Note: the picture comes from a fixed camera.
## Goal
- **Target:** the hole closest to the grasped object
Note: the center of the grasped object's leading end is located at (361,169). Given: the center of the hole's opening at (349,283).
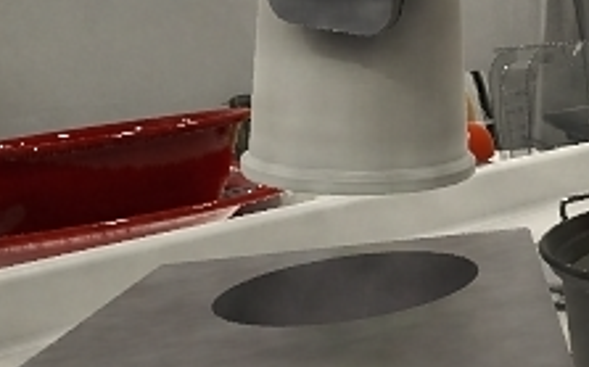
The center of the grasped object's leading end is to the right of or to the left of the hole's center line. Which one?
Right
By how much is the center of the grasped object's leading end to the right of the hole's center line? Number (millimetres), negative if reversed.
5
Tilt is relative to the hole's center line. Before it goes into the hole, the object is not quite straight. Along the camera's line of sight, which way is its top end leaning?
Toward the camera
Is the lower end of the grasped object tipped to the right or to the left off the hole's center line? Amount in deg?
Left, 6 deg
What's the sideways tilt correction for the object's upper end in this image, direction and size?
Left, 6°
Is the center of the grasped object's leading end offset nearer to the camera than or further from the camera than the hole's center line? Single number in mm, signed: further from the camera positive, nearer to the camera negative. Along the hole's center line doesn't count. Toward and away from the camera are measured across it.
9
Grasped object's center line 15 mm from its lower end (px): (362,95)
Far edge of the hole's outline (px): (348,255)
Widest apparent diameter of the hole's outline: 270 px
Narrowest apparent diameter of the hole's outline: 64 px
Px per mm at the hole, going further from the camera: 1.3
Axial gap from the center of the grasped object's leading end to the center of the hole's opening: 21 mm
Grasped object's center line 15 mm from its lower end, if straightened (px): (353,94)
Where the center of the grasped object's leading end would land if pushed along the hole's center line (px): (372,269)
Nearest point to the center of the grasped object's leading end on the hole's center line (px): (337,177)
